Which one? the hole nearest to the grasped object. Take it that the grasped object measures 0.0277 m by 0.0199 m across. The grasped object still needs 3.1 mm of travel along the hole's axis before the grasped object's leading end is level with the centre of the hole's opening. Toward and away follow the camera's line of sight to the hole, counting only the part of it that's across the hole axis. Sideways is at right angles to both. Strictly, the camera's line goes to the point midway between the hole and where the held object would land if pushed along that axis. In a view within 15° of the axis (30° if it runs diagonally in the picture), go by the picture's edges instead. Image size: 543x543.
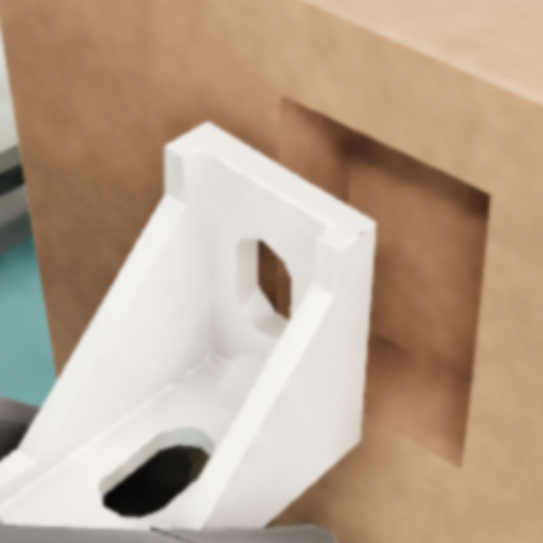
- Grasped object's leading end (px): (285, 289)
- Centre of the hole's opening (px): (372, 290)
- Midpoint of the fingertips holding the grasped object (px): (227, 525)
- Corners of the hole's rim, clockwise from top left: (274, 91), (497, 197), (461, 469), (276, 362)
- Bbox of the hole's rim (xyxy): [274, 91, 497, 469]
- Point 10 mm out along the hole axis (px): (296, 345)
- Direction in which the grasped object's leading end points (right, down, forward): [0.53, -0.51, 0.68]
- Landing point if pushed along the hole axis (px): (308, 273)
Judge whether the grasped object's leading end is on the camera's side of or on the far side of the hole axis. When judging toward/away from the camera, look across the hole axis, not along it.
Far side
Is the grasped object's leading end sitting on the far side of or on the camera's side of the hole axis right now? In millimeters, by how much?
Far side, 6.2 mm
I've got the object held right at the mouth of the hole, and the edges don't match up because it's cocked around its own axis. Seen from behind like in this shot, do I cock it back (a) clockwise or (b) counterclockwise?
b
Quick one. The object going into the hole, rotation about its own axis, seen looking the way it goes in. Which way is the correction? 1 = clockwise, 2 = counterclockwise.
2
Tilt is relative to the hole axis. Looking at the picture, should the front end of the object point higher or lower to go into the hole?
lower
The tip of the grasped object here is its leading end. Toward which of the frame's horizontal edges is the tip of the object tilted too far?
Toward the top edge
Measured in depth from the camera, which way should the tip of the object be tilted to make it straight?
Away from the camera
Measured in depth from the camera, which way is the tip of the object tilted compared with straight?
Toward the camera
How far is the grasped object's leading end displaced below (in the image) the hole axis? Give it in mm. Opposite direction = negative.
-4.6
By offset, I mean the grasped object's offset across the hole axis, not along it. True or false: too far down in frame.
False
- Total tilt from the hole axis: 3 degrees
